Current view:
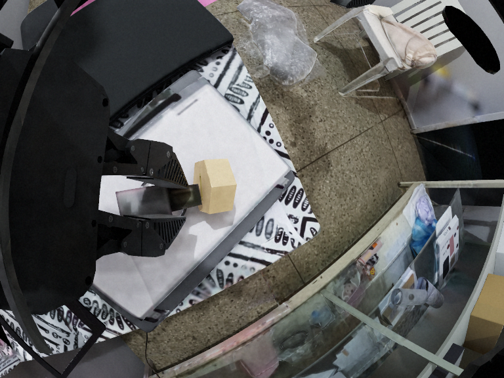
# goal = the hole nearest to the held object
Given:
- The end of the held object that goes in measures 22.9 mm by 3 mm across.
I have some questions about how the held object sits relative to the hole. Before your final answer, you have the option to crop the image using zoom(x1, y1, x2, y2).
zoom(110, 140, 210, 240)
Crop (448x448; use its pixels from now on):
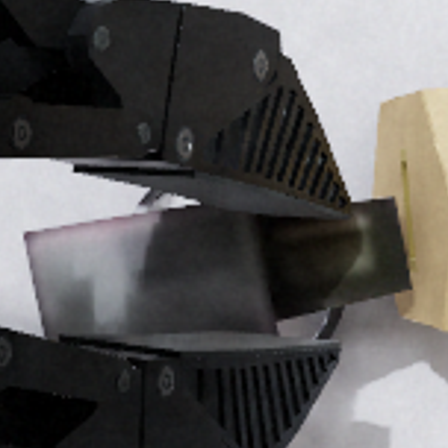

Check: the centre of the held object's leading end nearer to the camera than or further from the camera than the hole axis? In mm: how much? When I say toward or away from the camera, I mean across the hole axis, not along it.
Unclear from this view: somewhere between 4.0 mm nearer and 5.0 mm further. I'd look again from closer, or from another side.

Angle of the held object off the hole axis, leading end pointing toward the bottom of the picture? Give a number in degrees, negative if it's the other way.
-3

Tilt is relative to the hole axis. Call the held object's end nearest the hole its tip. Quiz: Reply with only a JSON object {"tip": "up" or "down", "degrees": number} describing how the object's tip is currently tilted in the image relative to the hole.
{"tip": "up", "degrees": 3}

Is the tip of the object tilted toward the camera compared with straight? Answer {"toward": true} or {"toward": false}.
{"toward": false}

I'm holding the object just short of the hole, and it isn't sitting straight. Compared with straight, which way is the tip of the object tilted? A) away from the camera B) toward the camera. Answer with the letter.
A

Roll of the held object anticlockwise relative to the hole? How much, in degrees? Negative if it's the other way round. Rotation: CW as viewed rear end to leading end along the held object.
-2

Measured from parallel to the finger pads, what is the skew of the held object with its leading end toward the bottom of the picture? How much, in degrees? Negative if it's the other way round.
-15

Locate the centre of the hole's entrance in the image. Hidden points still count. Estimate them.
(408, 210)

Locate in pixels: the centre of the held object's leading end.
(403, 242)

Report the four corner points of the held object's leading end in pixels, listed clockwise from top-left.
(395, 195), (400, 195), (413, 289), (407, 288)

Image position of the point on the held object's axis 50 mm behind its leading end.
(199, 282)

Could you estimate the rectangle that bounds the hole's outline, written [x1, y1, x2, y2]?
[401, 161, 415, 260]

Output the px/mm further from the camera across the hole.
1.3

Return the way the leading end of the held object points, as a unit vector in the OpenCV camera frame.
[0.77, -0.16, 0.62]

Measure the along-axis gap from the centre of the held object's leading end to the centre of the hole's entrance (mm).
2.6 mm

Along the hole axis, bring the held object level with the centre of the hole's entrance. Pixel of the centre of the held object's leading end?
(414, 241)
